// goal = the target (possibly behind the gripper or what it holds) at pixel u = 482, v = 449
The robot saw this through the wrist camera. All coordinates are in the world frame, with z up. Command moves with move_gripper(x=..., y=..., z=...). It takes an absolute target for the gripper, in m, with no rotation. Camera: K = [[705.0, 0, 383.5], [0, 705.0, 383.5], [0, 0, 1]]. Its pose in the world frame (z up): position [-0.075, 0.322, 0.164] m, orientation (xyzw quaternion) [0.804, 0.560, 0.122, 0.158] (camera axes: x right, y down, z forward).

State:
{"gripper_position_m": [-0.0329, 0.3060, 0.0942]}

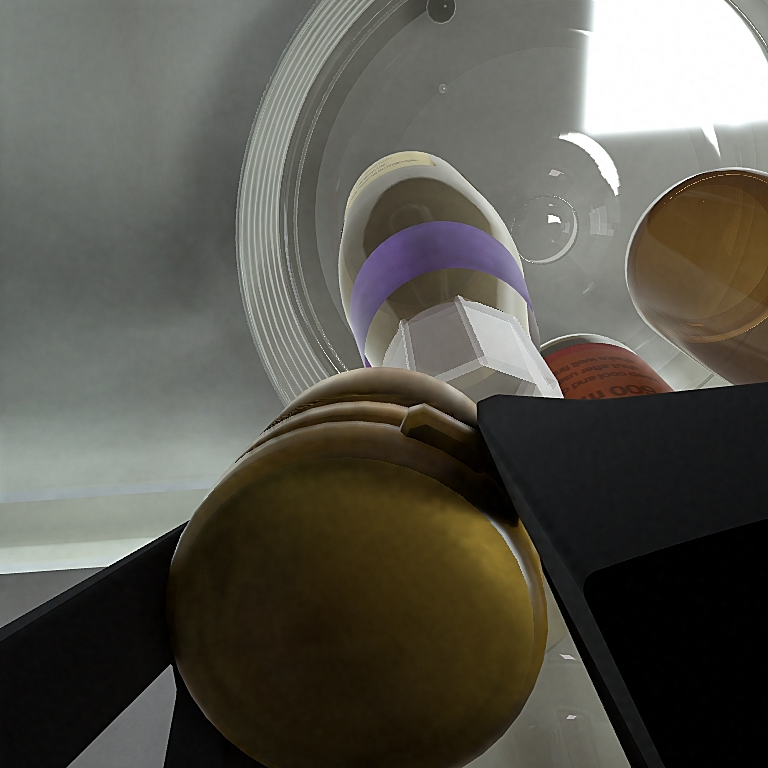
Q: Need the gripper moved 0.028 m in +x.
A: move_gripper(x=-0.0049, y=0.3060, z=0.0942)

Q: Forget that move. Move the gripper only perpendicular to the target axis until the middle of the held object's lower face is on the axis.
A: move_gripper(x=-0.0291, y=0.3197, z=0.0942)
